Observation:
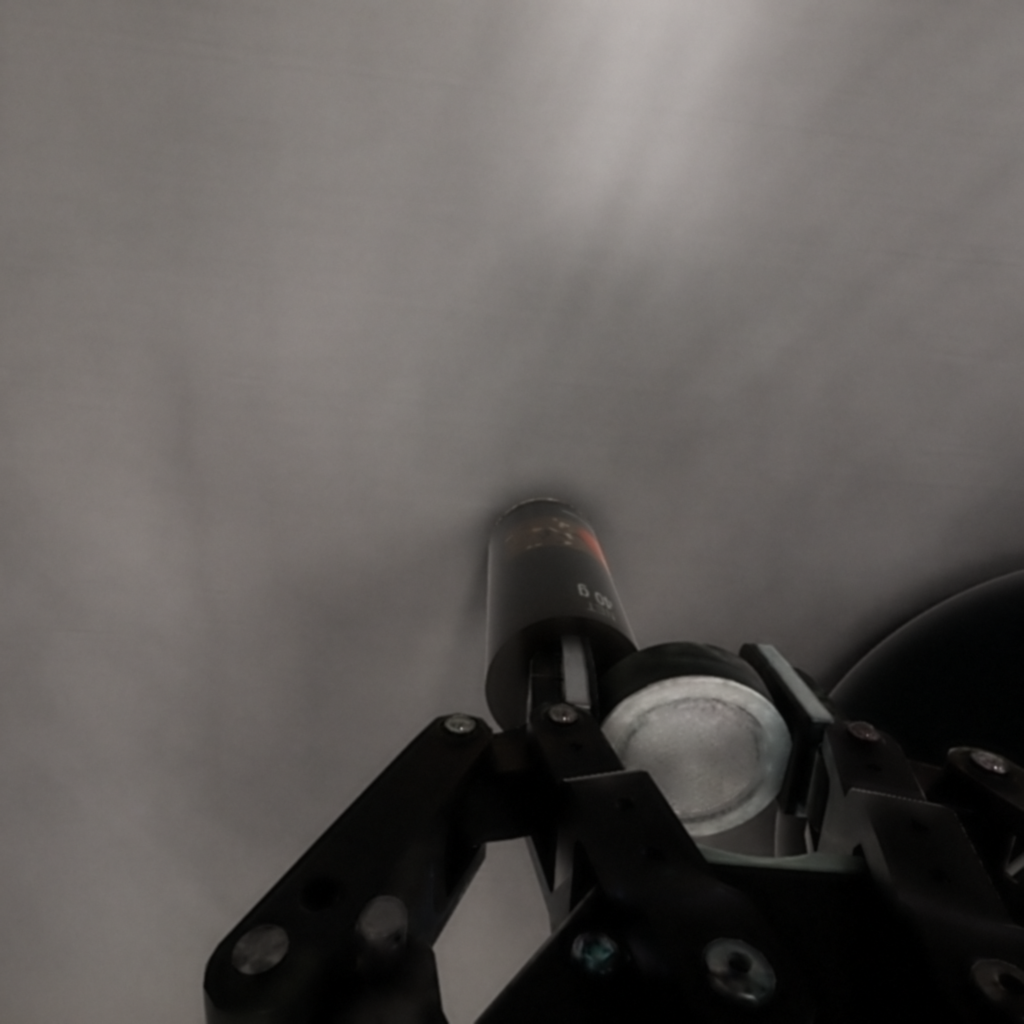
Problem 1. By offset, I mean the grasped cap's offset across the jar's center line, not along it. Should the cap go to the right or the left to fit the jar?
It should go to the left.
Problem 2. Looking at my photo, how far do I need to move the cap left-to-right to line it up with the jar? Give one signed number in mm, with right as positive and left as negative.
-22 mm
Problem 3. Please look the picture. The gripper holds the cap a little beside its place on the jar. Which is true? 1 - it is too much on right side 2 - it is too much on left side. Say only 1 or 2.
1
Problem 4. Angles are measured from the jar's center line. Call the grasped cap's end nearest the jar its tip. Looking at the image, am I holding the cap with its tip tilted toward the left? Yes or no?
No
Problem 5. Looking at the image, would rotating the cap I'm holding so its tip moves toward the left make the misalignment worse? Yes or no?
No
